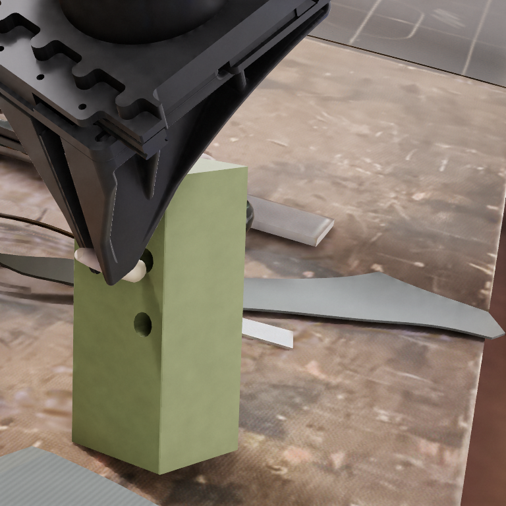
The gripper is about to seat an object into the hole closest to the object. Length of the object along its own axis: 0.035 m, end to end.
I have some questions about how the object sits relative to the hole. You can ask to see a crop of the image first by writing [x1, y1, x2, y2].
[80, 190, 190, 300]
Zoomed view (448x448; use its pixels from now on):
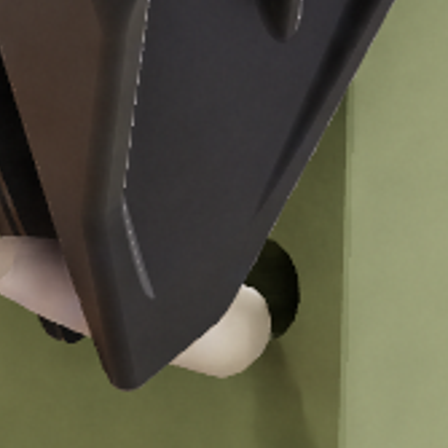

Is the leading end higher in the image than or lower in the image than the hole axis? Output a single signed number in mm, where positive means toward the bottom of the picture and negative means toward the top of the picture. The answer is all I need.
4

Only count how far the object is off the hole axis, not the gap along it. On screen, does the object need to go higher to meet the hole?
Yes

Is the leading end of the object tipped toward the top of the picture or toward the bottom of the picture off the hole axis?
Down

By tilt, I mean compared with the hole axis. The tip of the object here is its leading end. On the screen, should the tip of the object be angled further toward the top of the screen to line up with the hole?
Yes

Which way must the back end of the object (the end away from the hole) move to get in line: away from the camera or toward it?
Away from the camera

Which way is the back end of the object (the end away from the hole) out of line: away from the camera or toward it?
Toward it

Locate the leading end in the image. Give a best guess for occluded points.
(242, 334)

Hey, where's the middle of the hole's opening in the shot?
(262, 289)

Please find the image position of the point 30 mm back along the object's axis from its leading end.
(29, 268)

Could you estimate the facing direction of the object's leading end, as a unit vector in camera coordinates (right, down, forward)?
[0.53, 0.19, 0.82]

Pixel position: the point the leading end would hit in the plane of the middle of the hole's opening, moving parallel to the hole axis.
(253, 331)
